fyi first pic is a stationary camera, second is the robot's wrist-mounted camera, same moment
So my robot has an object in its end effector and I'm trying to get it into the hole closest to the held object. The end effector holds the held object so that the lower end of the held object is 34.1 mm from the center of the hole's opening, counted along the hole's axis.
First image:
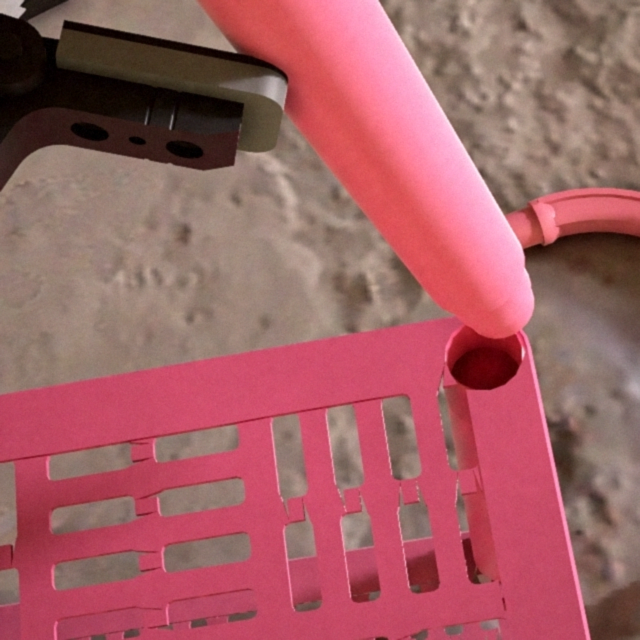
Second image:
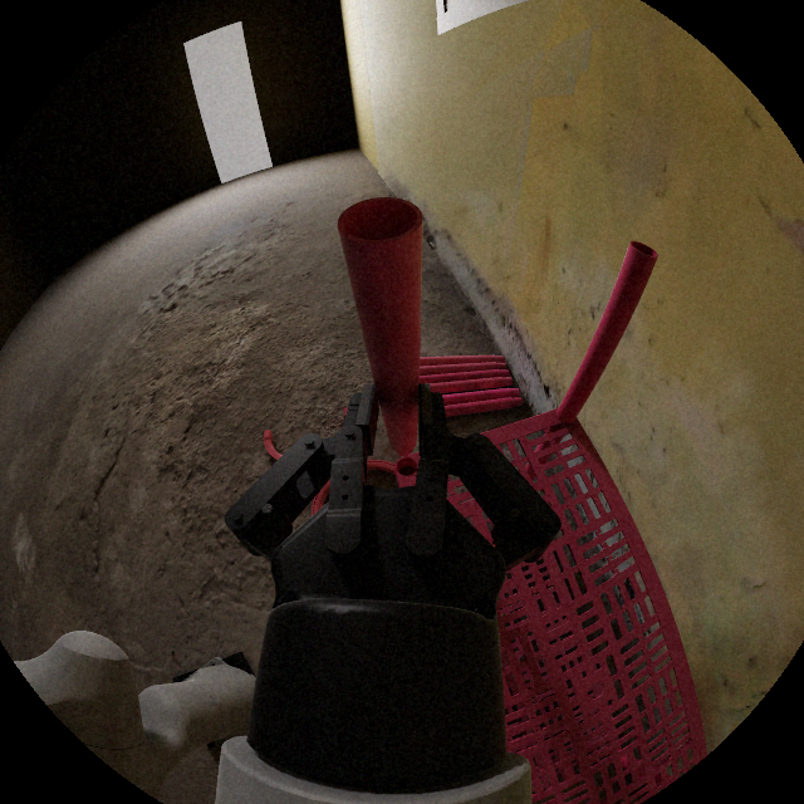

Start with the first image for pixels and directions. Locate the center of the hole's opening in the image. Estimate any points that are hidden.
[483, 354]
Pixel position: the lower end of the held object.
[499, 305]
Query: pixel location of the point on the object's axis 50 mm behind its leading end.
[443, 223]
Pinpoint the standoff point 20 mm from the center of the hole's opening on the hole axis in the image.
[481, 327]
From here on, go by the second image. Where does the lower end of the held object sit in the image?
[403, 447]
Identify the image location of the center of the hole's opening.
[406, 466]
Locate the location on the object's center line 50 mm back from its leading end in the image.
[402, 431]
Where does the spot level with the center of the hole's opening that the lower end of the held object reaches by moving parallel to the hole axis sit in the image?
[406, 462]
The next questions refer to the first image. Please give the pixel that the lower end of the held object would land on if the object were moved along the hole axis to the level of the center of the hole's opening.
[502, 353]
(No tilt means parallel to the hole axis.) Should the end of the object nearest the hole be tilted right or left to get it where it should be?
left
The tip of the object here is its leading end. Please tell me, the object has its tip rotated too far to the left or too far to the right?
Too far to the right.
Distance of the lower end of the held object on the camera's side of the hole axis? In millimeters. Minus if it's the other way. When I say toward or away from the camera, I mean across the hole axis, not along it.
0
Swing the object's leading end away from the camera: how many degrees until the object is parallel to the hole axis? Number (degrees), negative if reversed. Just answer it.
0.0
